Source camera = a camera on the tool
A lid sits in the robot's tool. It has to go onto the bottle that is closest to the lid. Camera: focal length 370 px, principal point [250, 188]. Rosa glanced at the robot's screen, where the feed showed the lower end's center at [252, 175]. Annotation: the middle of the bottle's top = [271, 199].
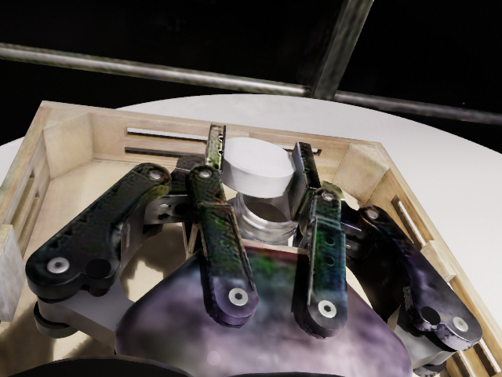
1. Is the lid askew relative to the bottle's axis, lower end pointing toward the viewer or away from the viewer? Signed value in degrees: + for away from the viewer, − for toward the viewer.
-11
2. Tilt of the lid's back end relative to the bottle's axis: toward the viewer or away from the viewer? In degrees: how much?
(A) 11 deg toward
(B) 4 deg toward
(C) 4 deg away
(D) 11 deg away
D
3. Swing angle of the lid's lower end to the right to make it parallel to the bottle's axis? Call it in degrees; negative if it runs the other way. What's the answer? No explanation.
-3
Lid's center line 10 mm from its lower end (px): [257, 158]
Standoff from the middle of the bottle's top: 11 mm
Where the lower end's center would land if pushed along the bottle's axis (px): [247, 191]
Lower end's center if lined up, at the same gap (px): [277, 183]
